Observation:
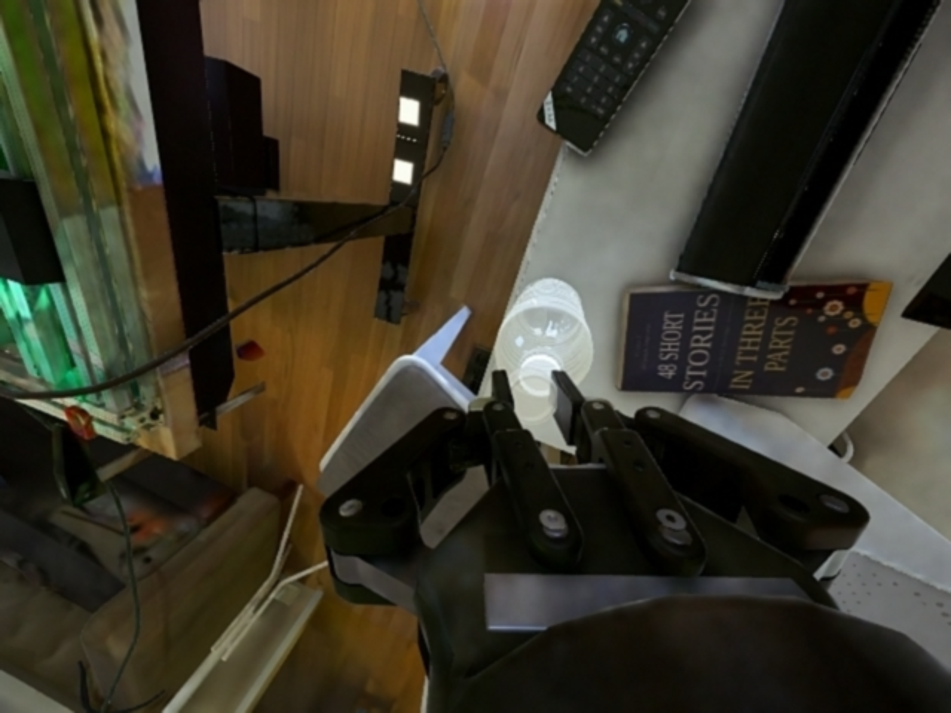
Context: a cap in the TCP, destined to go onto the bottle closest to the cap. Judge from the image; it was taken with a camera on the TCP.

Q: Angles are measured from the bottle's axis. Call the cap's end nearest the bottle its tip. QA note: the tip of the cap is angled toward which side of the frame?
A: Left

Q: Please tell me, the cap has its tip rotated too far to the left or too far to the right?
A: Too far to the left.

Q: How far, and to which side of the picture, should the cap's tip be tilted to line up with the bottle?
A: 13.5° to the right

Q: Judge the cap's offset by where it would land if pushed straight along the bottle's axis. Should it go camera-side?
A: Yes.

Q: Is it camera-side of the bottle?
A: No.

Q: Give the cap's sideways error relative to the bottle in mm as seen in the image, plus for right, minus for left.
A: -5 mm

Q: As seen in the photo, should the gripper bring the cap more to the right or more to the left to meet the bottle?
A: It should bring it more to the right.

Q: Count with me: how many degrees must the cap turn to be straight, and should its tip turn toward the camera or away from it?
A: 11.8 degrees, toward the camera.

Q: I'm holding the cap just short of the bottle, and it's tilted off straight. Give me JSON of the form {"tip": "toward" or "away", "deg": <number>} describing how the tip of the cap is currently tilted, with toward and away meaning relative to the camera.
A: {"tip": "away", "deg": 11.8}

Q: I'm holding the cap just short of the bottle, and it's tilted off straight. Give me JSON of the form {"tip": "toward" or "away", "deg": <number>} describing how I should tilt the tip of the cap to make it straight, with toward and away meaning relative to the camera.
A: {"tip": "toward", "deg": 11.8}
